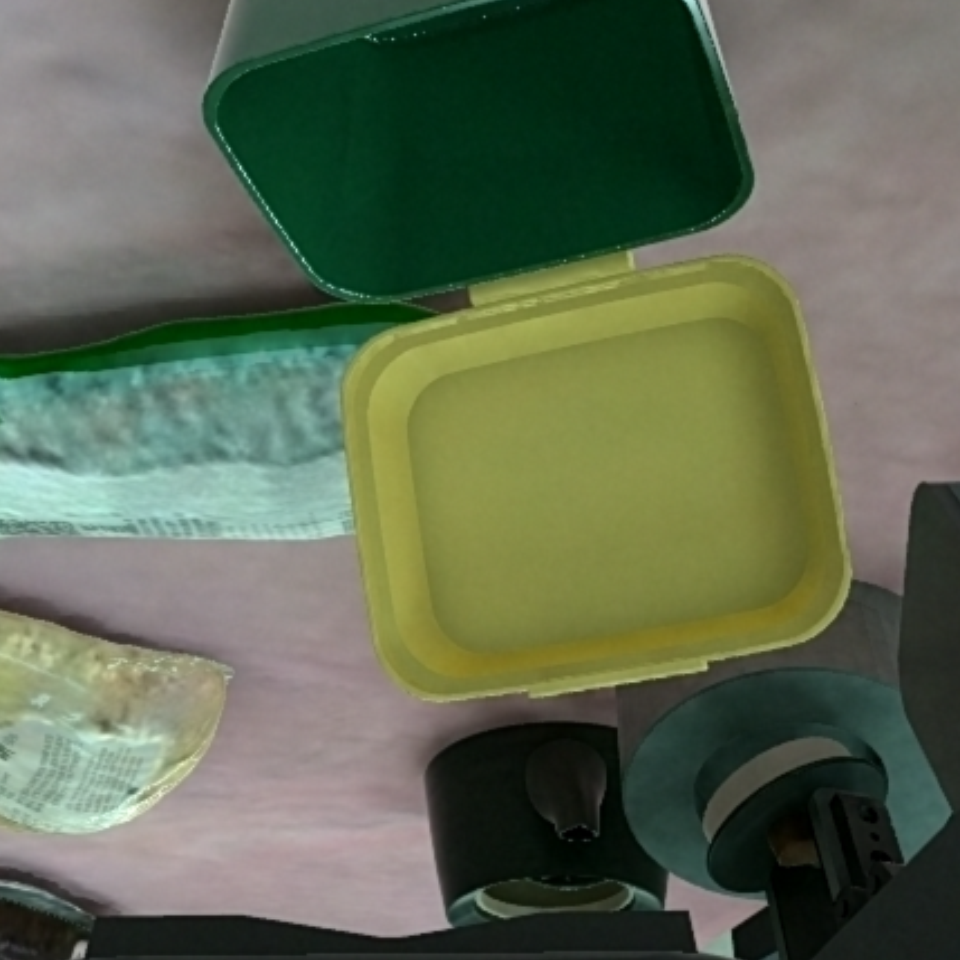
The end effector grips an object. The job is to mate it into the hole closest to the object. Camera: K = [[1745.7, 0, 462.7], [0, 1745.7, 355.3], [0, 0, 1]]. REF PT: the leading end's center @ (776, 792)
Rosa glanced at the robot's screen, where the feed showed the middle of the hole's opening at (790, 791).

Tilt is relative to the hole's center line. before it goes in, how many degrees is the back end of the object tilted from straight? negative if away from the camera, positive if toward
-12°
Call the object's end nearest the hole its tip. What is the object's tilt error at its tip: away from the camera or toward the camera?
The tip is off by 12° toward the camera.
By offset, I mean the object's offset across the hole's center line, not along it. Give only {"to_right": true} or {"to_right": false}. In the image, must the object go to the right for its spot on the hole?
{"to_right": true}
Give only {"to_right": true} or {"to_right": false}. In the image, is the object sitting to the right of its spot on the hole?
{"to_right": false}
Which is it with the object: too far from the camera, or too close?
Too close to the camera, 17.1 mm.
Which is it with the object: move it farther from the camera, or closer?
Move it farther from the camera, 17.1 mm.
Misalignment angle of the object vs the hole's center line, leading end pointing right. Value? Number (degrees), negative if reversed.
-20
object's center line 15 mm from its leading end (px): (800, 832)
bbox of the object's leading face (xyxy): [701, 735, 848, 847]
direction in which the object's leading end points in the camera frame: [-0.36, -0.60, 0.72]
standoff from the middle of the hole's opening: 15.2 mm
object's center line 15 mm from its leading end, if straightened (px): (782, 831)
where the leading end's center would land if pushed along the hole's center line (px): (770, 755)
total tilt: 23°
